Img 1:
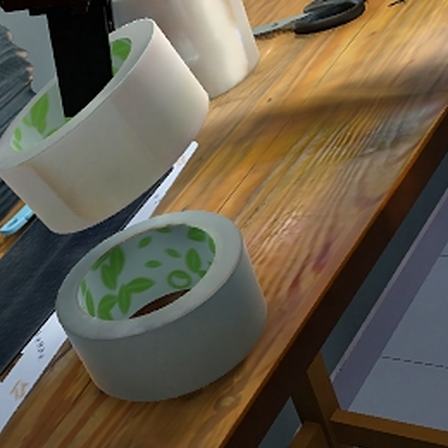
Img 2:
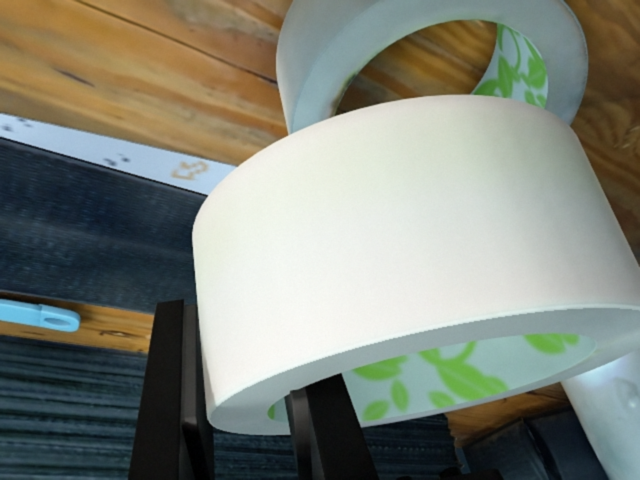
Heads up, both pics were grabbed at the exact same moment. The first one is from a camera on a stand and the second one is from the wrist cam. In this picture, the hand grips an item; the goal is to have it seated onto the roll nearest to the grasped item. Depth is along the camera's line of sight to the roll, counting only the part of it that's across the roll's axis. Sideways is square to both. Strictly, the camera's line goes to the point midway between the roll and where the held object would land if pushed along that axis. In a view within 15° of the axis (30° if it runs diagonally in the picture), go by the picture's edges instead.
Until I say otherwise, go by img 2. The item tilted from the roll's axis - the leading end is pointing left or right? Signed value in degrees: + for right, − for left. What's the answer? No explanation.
+6

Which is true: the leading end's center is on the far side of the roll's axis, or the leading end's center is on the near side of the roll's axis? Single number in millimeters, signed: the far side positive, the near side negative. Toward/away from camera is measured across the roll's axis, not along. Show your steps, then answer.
Img 2: leading end at (385, 224), roll at (439, 125)
Img 1: leading end at (123, 160), roll at (144, 270)
Let g be the gap along the axis, d the offset away from img 2's camera, and s the offset to the right in img 2
s ≈ -27.0 mm
In img 2 it looks 17.3 mm out along the axis: 0.68 g + 0.73 d + 0.07 s = 17.3
In img 1 it looks 15.3 mm across the axis (right is positive): -0.99 d + 0.14 s = 15.3
Solving: g = 48.9 mm, d = -19.3 mm
=> -19.3

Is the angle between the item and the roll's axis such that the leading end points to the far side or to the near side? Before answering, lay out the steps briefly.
Leading end at (385, 224)
30 mm back along its center line: (411, 327)
If it were straight, that would be at (415, 314)
The difference has a component of 13.9 px to the far side
At about 2.08 px/mm, that's 13.9 / 2.08 = 6.7 mm
Its tail end leans asin(6.7 / 30) = 13° that way, so its leading end points to the near side
=> Near side
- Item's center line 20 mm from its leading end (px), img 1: (99, 132)
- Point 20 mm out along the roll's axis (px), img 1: (129, 241)
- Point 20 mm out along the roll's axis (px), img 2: (458, 162)
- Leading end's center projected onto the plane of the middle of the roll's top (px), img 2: (349, 119)
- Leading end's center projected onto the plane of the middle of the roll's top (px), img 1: (157, 233)
